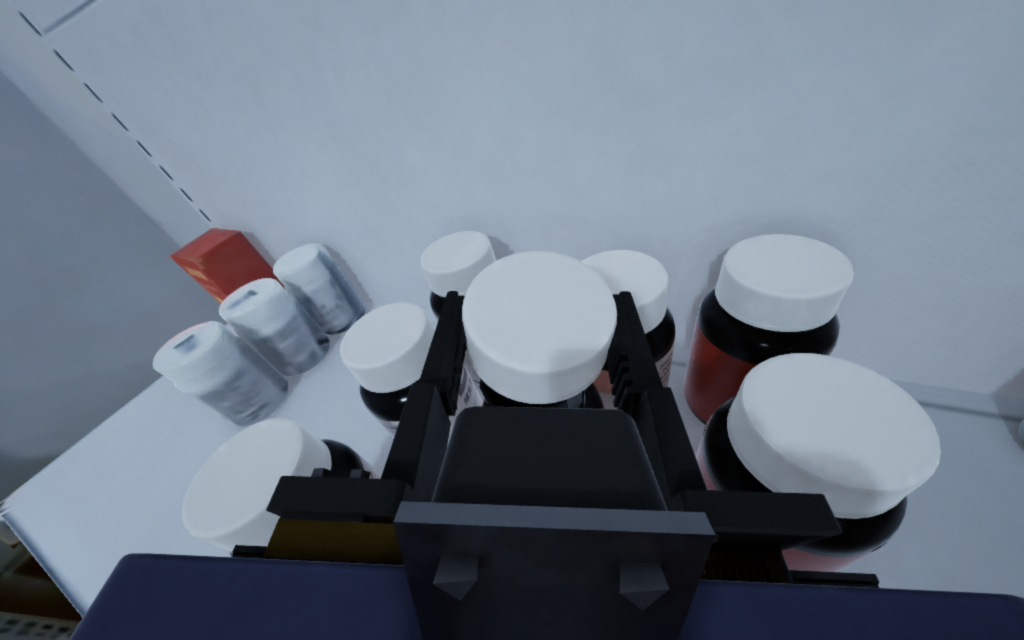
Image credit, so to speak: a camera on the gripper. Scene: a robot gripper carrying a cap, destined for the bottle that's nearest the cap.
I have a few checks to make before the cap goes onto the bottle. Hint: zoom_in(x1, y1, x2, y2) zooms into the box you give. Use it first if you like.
zoom_in(410, 230, 690, 510)
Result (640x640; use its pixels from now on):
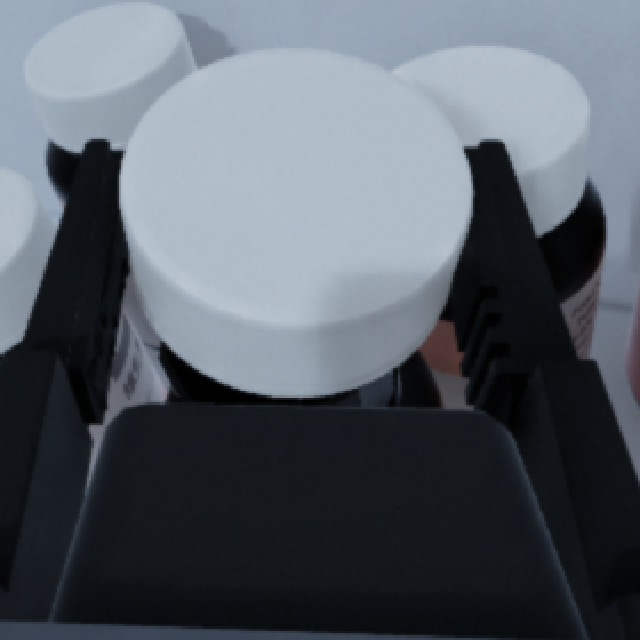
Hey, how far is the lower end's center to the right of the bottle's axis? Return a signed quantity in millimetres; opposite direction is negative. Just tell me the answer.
6.5
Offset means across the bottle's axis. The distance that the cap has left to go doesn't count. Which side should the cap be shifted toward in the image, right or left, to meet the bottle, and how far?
Left, 6.5 mm
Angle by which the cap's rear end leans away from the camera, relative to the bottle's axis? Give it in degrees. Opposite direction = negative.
-12
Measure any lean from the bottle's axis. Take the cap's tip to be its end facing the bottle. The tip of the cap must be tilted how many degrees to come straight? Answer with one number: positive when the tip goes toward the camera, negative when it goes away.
+12°
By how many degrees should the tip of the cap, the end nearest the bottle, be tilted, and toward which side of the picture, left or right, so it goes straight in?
9° to the right
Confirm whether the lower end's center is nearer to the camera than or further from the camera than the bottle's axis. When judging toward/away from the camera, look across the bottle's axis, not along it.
Nearer
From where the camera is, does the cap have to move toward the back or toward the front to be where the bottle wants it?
back
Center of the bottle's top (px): (270, 325)
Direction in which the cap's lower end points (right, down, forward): [0.02, 0.58, 0.81]
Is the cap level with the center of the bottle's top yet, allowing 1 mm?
No
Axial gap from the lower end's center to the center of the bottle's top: 26.5 mm
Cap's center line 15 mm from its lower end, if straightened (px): (271, 173)
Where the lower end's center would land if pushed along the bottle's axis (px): (315, 349)
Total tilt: 15°
